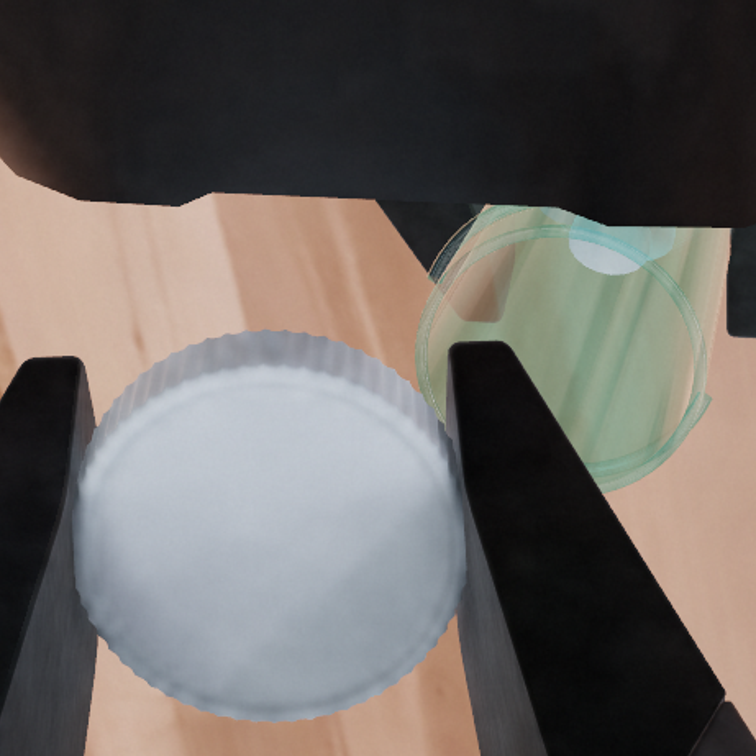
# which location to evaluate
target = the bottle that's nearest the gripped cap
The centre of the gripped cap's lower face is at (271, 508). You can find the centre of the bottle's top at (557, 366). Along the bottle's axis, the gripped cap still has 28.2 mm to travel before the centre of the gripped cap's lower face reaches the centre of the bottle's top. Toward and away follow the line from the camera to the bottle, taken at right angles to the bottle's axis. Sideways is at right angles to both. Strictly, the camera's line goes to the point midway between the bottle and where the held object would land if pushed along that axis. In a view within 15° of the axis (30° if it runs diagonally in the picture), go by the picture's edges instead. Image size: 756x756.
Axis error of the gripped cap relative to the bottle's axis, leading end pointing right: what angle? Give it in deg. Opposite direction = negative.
-13
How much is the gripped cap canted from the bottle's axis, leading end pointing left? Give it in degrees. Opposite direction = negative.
13
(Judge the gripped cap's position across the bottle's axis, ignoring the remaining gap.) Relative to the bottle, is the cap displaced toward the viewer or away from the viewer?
Away from the viewer
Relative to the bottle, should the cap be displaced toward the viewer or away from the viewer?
Toward the viewer
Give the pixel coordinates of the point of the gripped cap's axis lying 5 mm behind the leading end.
(269, 542)
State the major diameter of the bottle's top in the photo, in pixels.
296
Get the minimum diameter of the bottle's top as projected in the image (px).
269
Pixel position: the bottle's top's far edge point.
(495, 484)
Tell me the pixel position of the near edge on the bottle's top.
(623, 240)
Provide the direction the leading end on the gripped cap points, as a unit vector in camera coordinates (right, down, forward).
[0.04, -0.40, 0.92]
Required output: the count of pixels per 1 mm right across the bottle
12.9
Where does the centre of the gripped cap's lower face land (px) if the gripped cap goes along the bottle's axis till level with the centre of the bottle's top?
(361, 362)
